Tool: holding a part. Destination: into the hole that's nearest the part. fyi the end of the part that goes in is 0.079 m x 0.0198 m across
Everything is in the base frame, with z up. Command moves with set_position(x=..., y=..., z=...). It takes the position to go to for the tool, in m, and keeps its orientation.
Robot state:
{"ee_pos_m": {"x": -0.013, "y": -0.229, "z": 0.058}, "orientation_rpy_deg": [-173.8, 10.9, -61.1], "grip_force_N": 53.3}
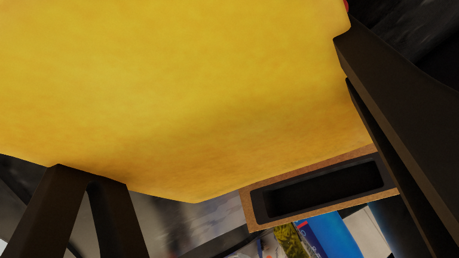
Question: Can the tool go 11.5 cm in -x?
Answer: set_position(x=-0.128, y=-0.229, z=0.058)

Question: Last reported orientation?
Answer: [-173.8, 10.9, -61.1]
